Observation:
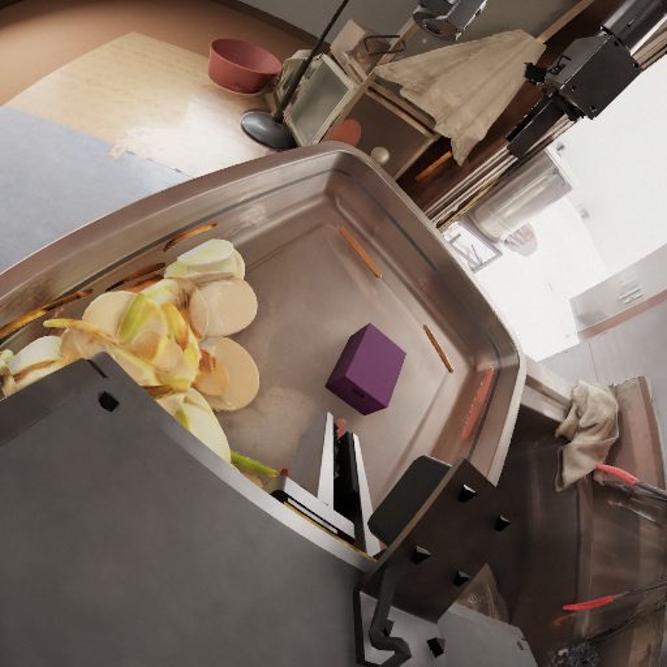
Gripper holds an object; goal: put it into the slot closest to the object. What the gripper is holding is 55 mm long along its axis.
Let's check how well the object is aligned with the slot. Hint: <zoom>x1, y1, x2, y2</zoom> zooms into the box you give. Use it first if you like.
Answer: <zoom>280, 340, 420, 480</zoom>
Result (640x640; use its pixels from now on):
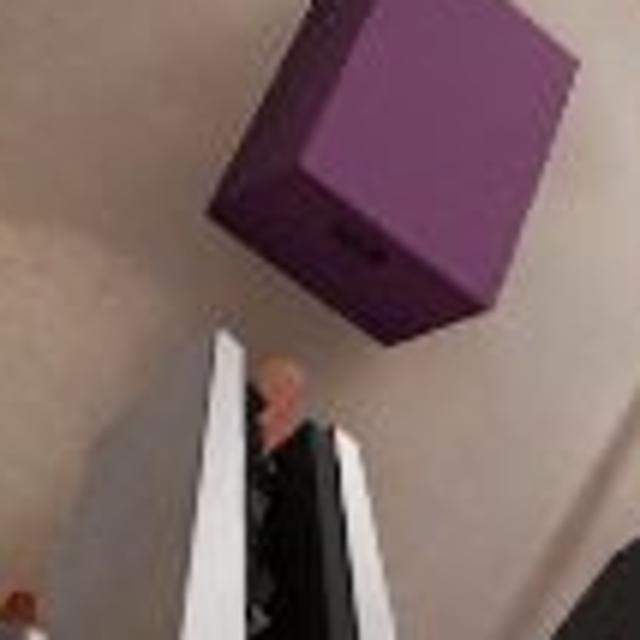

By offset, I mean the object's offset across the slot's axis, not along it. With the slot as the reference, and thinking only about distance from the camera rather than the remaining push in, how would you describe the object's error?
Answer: Closer to the camera than the target

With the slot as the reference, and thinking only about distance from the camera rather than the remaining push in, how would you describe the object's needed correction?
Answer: Further from the camera

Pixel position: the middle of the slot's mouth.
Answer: (356, 243)

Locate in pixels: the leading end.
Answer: (291, 363)

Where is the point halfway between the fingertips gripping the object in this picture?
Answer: (222, 448)

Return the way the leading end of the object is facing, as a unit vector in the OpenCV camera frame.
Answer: [0.43, -0.66, 0.61]

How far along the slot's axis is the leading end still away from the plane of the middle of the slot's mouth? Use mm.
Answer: 21.8 mm

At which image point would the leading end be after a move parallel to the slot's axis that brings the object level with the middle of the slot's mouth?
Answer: (354, 220)
